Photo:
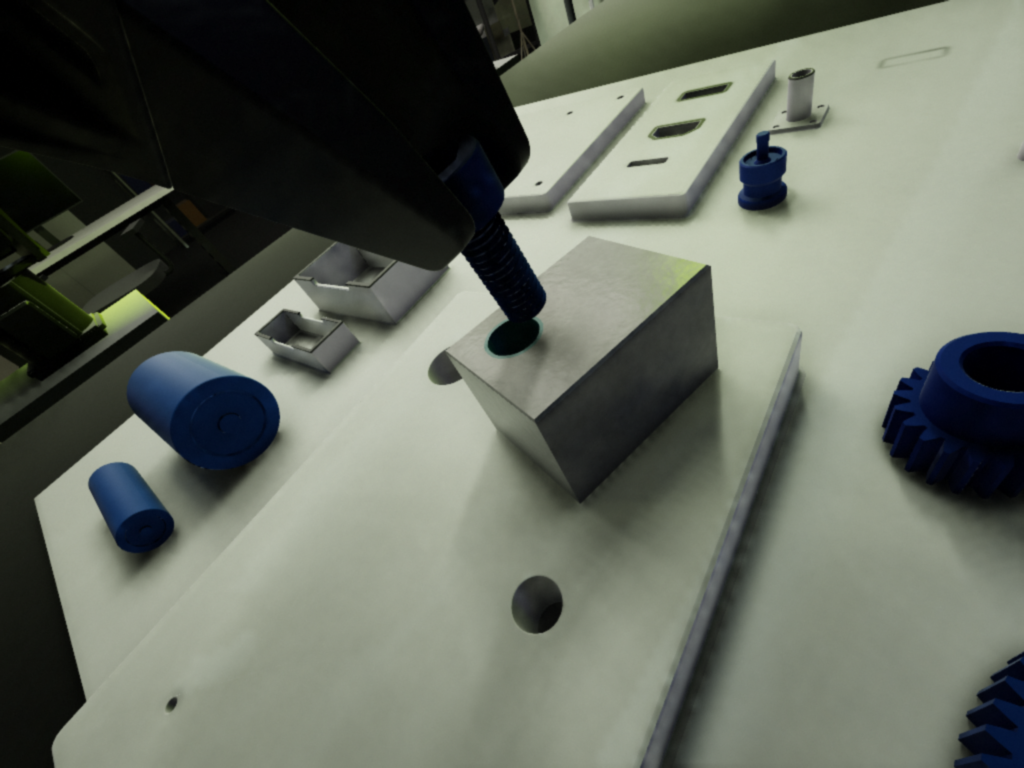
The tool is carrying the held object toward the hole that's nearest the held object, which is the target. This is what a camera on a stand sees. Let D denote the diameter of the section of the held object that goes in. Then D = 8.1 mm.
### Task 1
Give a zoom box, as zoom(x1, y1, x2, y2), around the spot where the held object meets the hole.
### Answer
zoom(350, 120, 710, 480)
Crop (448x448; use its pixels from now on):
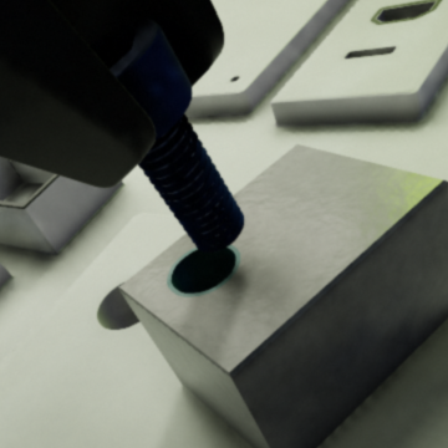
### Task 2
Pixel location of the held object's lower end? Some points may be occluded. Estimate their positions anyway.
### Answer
(220, 231)
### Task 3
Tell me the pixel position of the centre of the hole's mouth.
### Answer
(203, 268)
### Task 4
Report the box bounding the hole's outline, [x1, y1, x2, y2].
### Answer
[171, 245, 235, 293]
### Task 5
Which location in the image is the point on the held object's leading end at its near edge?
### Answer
(229, 248)
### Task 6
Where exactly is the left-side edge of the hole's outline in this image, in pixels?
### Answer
(171, 283)
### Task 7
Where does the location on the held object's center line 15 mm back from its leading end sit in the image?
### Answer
(168, 151)
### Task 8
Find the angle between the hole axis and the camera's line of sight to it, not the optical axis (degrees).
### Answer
54
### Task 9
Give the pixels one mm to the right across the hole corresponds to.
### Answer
6.6
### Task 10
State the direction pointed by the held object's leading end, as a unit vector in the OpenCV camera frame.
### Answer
[0.45, 0.54, 0.71]
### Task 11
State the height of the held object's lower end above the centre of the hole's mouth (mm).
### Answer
4.9
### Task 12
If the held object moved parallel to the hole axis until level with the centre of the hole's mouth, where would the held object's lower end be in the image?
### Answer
(231, 257)
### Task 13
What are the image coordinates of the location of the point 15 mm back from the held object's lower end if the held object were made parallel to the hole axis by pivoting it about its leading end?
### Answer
(179, 139)
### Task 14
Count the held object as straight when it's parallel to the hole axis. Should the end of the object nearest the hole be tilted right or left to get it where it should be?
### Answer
left
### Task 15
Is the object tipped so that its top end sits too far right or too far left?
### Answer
left
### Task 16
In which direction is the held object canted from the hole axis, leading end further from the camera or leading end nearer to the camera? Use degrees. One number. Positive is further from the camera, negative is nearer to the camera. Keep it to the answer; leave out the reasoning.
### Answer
5
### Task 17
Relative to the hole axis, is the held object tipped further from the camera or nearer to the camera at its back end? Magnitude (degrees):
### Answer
5° nearer
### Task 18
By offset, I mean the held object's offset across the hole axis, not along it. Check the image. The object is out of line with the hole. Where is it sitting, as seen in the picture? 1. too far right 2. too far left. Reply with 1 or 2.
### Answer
1
